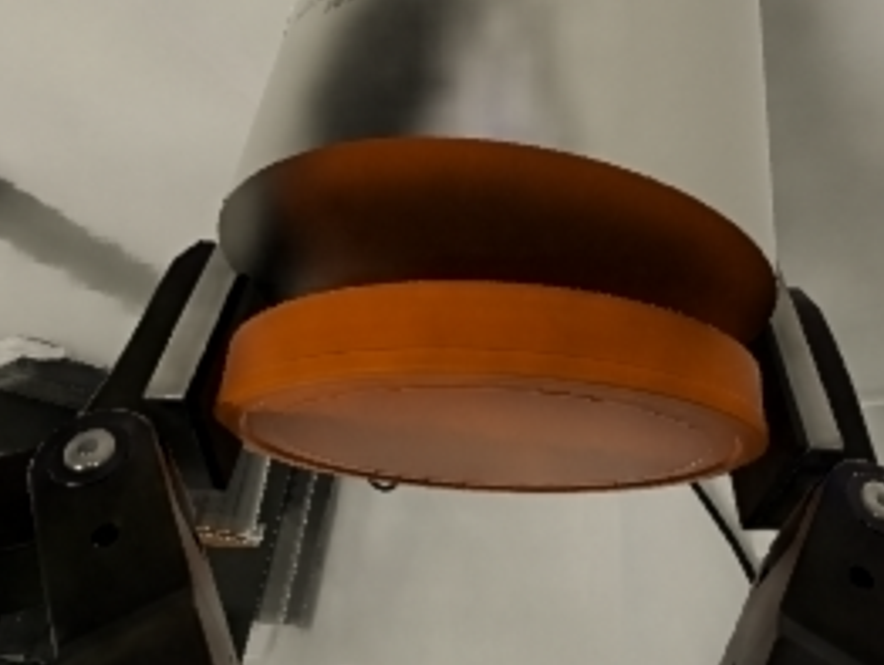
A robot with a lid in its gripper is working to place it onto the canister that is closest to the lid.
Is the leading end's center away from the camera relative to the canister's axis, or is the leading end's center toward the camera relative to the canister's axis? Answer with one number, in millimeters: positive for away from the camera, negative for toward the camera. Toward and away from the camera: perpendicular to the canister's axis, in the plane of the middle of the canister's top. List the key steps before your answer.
Leading end at (495, 386), canister at (495, 300)
Gap along the axis ≈ 7.0 mm
Pushed straight on, it lands at (501, 342)
Its miss has a component of 41.0 px away from the camera
Scale that way ≈ 2.54 px/mm
Offset = 41.0 / 2.54 = 16.1 mm
Final answer: +16.1
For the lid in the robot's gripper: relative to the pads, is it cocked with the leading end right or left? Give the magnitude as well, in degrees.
0°
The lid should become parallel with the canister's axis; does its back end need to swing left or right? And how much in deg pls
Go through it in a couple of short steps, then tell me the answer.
Leading end at (495, 386)
10 mm back along its center line: (491, 453)
If it were straight, that would be at (487, 453)
The difference has a component of 4.9 px right
At about 6.92 px/mm, that's 4.9 / 6.92 = 0.7 mm
Its back end leans asin(0.7 / 10) = 4° that way, so its leading end points left
Final answer: left, 4°
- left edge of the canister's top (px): (227, 264)
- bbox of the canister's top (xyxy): [218, 137, 779, 385]
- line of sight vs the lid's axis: 74°
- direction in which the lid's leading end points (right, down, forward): [0.04, -0.89, 0.46]
